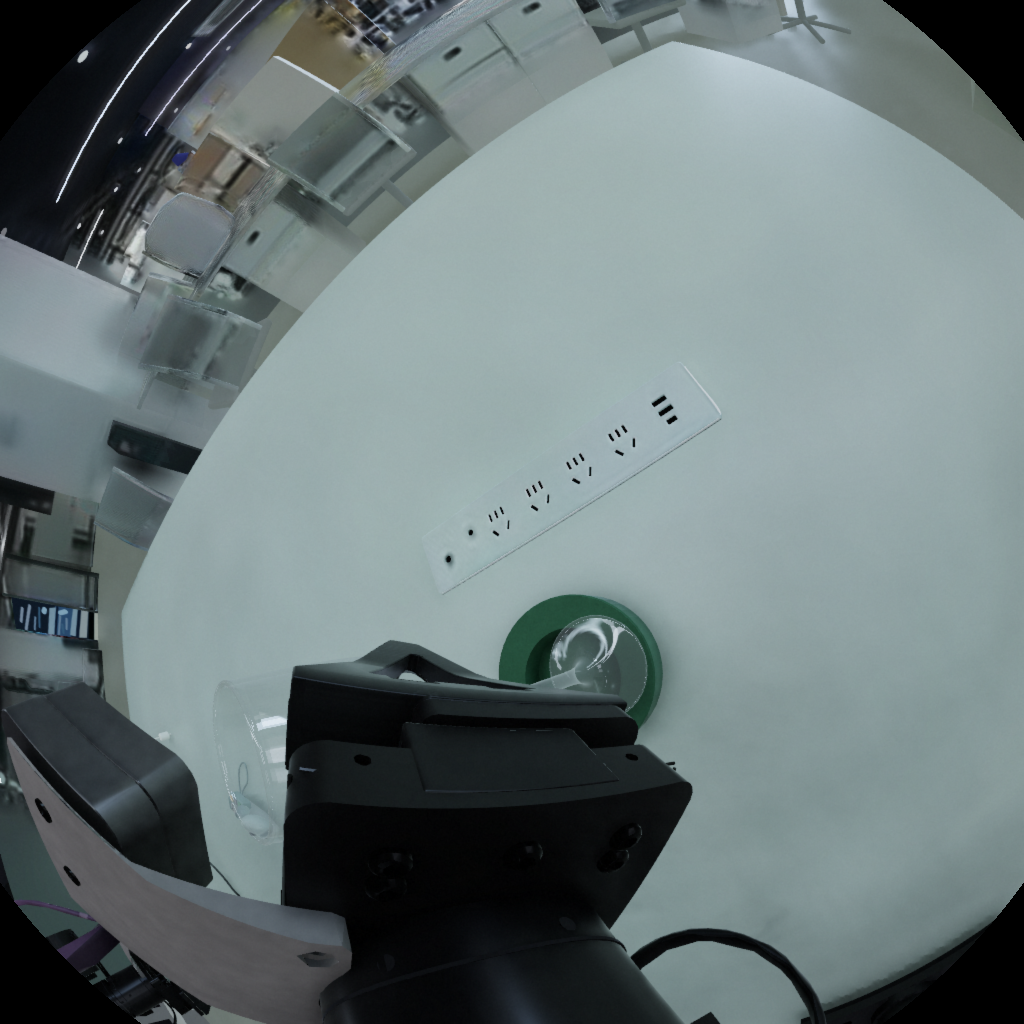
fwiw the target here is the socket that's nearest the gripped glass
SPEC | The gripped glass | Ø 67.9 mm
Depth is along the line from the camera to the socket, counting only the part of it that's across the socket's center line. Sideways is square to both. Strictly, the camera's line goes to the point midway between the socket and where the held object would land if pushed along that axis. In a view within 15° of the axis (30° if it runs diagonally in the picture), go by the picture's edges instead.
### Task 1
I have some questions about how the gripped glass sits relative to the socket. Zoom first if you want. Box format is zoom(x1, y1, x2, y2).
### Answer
zoom(500, 470, 780, 750)
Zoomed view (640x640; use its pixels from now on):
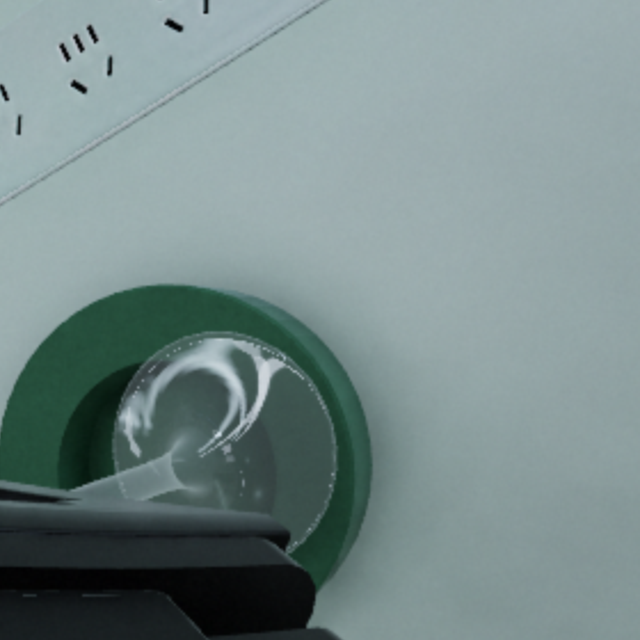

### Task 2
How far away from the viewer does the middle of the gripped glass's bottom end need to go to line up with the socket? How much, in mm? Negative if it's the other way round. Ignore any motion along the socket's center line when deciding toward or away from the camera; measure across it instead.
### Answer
+31

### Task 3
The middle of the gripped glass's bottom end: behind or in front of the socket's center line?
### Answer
in front

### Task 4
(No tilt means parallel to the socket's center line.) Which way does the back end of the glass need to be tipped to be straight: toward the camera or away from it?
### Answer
The back end needs to be tipped toward the camera.

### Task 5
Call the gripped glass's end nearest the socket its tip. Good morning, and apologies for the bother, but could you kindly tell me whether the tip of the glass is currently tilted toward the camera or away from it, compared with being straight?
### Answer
Toward
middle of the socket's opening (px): [162, 476]
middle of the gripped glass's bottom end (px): [222, 452]
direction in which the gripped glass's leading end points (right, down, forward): [0.61, 0.13, 0.78]
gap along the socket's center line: 26 mm
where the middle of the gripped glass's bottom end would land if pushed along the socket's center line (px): [250, 442]
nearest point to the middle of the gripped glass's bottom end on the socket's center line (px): [127, 488]
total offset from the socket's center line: 31 mm
